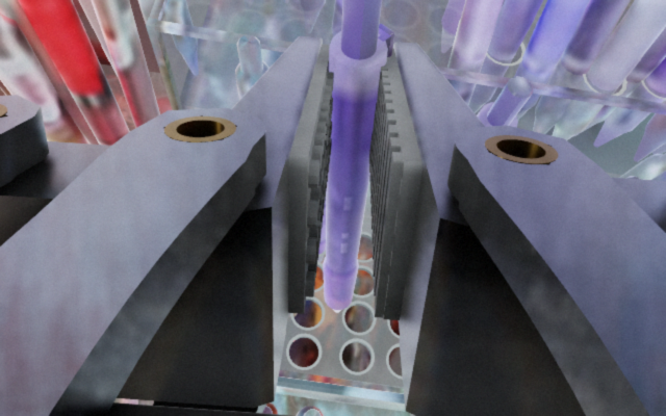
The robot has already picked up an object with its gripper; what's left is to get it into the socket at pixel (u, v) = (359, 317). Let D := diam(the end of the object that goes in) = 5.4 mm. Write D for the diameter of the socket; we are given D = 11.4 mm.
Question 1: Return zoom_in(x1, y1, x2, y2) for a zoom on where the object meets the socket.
zoom_in(270, 230, 400, 360)
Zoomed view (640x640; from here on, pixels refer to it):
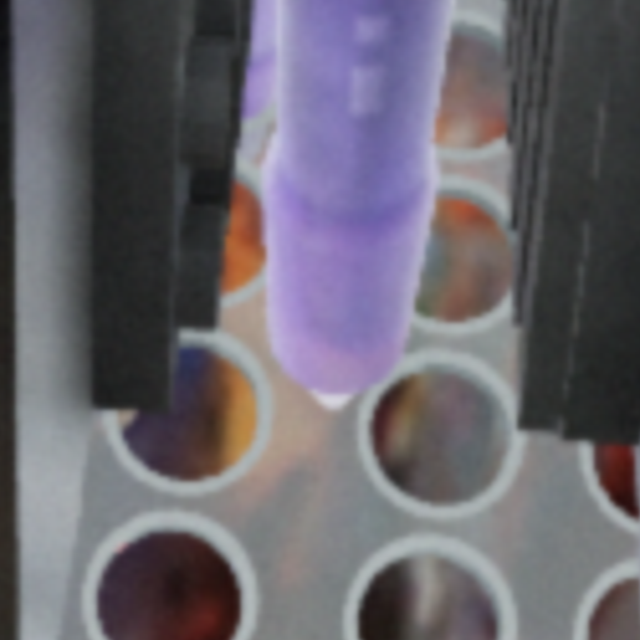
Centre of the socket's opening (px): x=441, y=433
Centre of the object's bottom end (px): x=332, y=400
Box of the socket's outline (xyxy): [370, 362, 511, 504]
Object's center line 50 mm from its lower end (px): x=354, y=132
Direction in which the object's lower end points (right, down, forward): [-0.02, 0.51, 0.86]
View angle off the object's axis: 19.2°
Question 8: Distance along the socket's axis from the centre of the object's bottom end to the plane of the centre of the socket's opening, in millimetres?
Hard to tell from nearly end-on: about 1 to 23 mm. A side view would settle it.
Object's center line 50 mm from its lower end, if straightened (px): x=417, y=229
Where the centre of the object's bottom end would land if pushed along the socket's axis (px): x=326, y=411
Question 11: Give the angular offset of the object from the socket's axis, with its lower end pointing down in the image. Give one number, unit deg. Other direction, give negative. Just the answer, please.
7.2
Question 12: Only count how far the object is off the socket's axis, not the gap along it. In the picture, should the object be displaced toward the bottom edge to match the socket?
Yes
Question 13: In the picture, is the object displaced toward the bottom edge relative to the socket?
No
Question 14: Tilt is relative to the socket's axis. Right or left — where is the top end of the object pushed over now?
It is pushed over to the left.
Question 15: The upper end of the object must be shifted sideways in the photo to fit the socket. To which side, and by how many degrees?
Right, 4.4°
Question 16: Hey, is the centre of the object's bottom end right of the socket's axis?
No
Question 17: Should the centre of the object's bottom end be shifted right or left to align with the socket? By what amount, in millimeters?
Right, 9 mm
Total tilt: 8.4°
